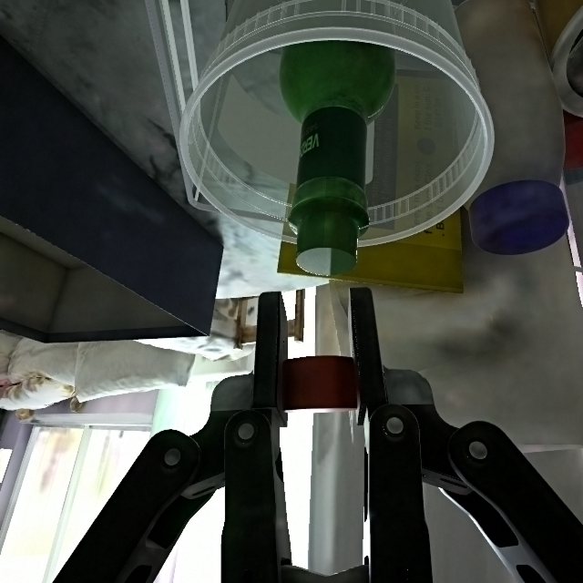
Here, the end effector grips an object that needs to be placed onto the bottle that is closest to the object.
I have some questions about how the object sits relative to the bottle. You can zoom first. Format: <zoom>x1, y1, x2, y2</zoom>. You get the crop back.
<zoom>200, 190, 480, 470</zoom>
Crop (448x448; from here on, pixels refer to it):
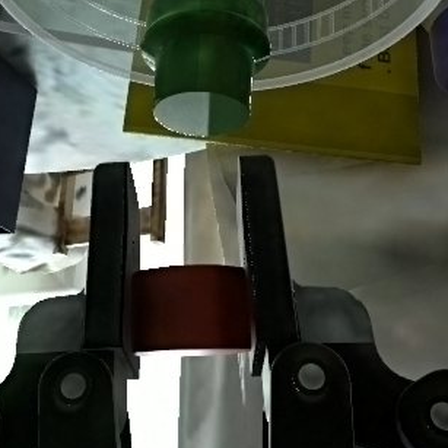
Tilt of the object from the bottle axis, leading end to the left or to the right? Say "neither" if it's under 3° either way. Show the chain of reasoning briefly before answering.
Leading end at [188, 274]
10 mm back along its center line: [191, 328]
If it were straight, that would be at [185, 328]
The difference has a component of 6.2 px to the right
At about 5.42 px/mm, that's 6.2 / 5.42 = 1.1 mm
Its rear end leans asin(1.1 / 10) = 6° that way, so its leading end points to the left
So: Left
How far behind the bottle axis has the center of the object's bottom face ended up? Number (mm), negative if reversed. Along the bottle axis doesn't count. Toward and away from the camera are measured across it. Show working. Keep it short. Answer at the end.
Leading end at [188, 274], bottle at [201, 115]
Gap along the axis ≈ 33.2 mm
Pushed straight on, it lands at [198, 119]
Its miss has a component of 4.1 px away from the viewer
Scale that way ≈ 2.19 px/mm
Offset = 4.1 / 2.19 = 1.9 mm
So: 1.9
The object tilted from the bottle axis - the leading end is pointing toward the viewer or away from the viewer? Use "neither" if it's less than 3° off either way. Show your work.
If it were straight, the object would be seen about 76° from end-on
It's seen about 81° from end-on
Its rear end leans 81 - 76 = 5° away from the viewer, so its leading end points toward the viewer
So: Toward
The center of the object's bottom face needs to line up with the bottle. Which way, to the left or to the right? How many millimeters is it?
Right, 0.6 mm
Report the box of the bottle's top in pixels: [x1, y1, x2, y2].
[153, 91, 250, 136]
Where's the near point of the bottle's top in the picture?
[203, 91]
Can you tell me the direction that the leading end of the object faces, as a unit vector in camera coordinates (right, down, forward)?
[-0.03, -0.95, 0.32]
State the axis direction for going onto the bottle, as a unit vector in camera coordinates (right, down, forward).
[0.09, -0.92, 0.39]
